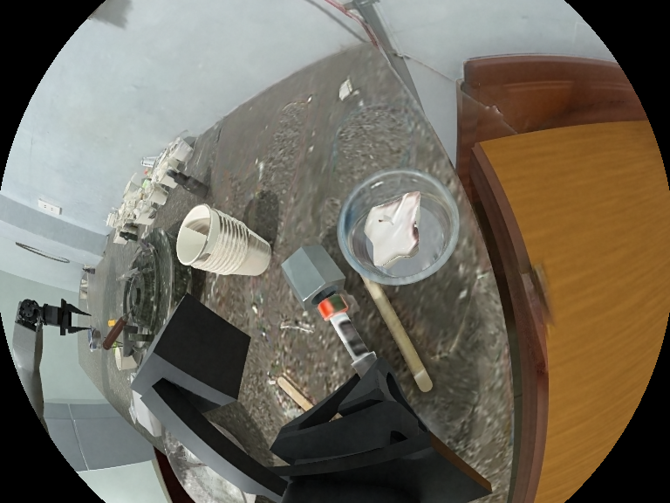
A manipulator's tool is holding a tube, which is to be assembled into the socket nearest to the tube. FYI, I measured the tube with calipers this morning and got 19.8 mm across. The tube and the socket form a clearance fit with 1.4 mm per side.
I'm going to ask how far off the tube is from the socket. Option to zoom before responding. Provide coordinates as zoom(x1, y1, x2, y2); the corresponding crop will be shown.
zoom(260, 250, 390, 380)
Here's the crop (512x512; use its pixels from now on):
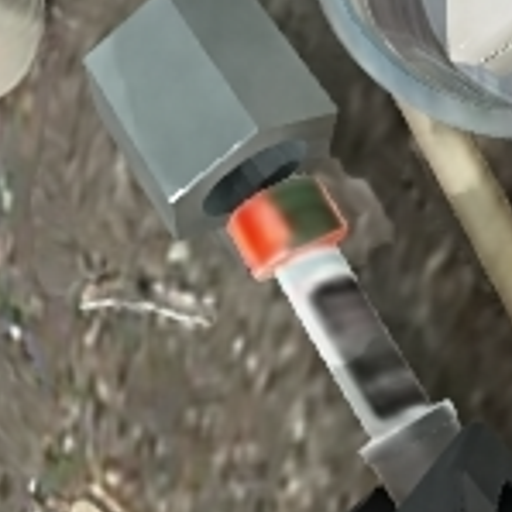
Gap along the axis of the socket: 2 mm
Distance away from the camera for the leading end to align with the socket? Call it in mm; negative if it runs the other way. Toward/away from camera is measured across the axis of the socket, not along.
-8
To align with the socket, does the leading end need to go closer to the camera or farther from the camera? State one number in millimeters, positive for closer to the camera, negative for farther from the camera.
8
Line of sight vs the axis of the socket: 71 degrees
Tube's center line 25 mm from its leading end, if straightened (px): (343,303)
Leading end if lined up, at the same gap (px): (261,188)
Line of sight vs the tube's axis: 77 degrees
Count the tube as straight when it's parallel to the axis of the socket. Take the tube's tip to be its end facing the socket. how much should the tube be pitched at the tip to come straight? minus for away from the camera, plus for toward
-5°
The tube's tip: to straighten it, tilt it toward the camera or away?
Away, by 5°.
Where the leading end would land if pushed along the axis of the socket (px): (264,189)
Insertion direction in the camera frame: [-0.54, -0.71, 0.45]
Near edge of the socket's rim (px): (243,161)
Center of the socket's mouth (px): (255,179)
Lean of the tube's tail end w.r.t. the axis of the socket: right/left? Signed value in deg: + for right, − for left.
-4
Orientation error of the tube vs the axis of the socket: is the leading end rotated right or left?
Right
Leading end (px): (270,198)
